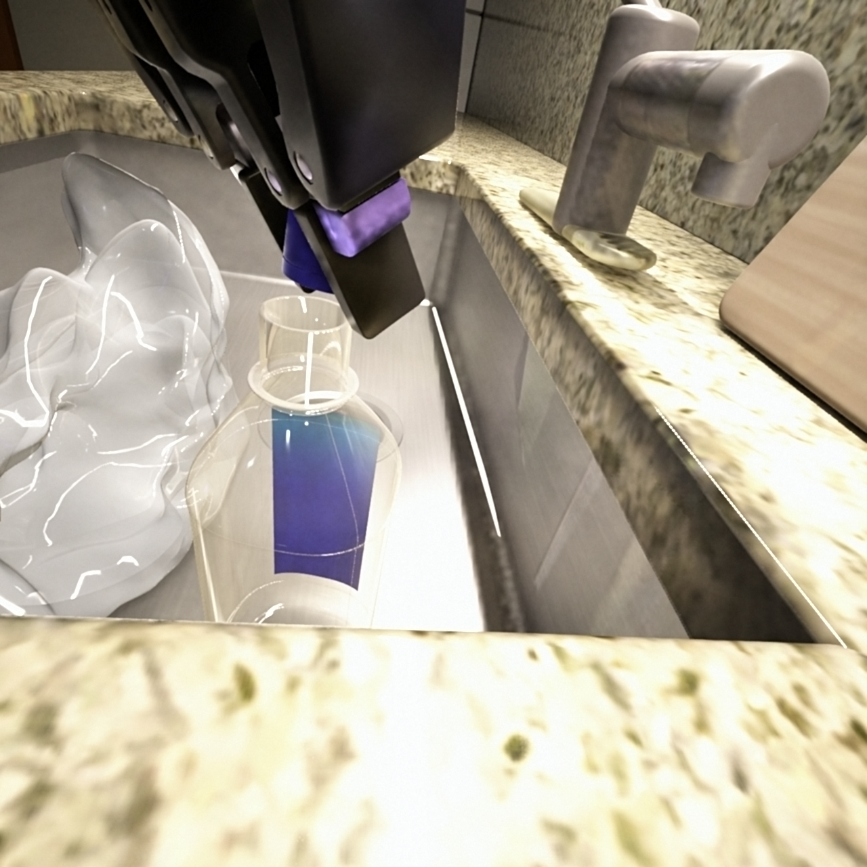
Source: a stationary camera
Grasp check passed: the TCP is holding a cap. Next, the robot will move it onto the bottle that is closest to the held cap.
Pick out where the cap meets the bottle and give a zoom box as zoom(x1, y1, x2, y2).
zoom(180, 210, 420, 450)
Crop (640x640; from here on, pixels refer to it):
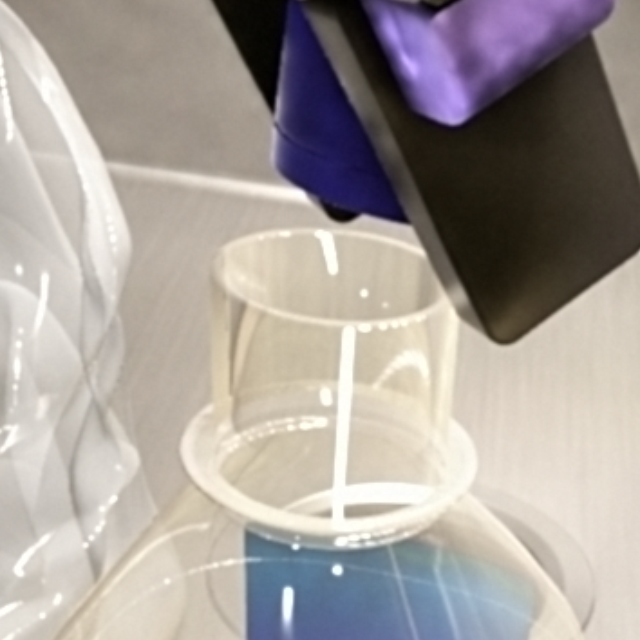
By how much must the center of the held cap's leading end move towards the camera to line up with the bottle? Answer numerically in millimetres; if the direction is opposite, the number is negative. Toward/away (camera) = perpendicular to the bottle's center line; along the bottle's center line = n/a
6.8
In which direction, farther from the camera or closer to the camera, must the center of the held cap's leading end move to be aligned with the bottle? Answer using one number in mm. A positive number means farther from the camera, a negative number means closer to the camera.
-6.8
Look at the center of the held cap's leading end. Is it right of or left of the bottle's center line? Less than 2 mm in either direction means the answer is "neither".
right
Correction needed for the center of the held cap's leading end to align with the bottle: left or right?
left
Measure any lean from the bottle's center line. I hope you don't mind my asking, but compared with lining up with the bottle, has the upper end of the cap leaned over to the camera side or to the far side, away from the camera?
Far side
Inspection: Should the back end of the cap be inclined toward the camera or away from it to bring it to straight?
The back end should be inclined 4° toward the camera.
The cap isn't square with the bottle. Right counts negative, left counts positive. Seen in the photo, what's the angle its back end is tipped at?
-4°
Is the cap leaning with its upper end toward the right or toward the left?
Its upper end is leaning toward the right.
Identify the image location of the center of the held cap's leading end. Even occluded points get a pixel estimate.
(418, 186)
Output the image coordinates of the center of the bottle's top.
(338, 275)
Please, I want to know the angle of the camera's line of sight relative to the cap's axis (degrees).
75 degrees
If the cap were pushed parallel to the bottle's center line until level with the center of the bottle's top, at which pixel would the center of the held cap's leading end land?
(414, 258)
